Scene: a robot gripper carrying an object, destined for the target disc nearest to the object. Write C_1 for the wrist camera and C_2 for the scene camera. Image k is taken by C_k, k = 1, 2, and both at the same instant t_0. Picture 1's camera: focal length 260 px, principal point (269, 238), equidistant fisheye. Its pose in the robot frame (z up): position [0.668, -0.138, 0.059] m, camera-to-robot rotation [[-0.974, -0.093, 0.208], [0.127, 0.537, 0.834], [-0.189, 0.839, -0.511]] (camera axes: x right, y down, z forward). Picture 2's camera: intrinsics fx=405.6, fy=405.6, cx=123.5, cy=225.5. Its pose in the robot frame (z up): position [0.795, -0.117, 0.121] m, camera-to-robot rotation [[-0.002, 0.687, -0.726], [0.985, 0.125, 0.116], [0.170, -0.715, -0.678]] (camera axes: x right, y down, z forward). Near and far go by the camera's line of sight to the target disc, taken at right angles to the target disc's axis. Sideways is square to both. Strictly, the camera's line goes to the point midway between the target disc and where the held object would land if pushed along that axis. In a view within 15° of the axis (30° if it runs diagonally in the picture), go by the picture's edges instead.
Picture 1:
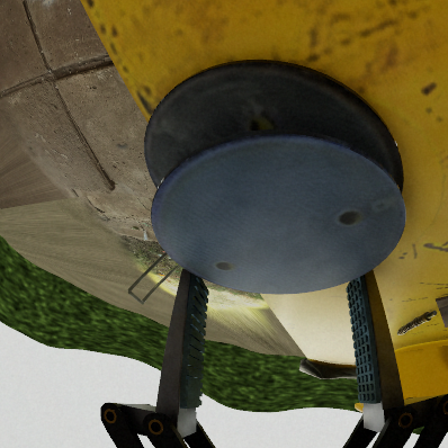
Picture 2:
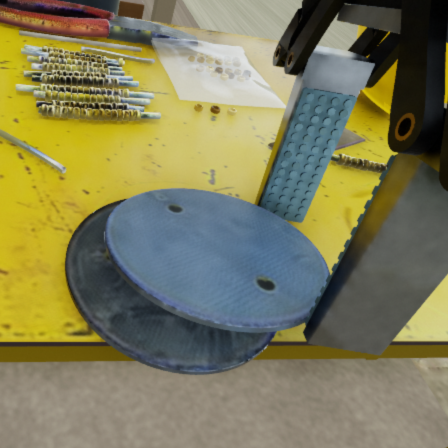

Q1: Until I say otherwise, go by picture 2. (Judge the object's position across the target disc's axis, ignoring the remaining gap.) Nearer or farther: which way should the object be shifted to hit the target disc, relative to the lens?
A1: Nearer
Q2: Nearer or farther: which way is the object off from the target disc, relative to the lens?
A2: Farther
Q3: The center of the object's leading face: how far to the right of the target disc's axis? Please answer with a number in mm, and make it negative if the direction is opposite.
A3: 11
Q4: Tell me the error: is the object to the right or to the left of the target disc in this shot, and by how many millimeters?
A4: To the right, 11 millimeters
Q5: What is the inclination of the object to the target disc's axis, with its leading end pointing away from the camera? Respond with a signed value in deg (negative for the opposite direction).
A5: -8
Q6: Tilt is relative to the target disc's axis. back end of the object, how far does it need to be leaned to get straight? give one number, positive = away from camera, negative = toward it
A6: -8°
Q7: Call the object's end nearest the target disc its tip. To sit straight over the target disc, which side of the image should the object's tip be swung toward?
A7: Left
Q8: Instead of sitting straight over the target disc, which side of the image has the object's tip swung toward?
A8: Right
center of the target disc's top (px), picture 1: (265, 192)
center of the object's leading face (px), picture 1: (278, 240)
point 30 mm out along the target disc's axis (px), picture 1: (243, 275)
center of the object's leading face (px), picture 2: (213, 246)
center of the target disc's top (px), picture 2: (175, 267)
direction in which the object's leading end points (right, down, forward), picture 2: [-0.13, 0.83, 0.55]
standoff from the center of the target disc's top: 9 mm
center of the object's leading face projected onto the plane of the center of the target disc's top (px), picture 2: (206, 262)
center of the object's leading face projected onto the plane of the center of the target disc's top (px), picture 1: (282, 218)
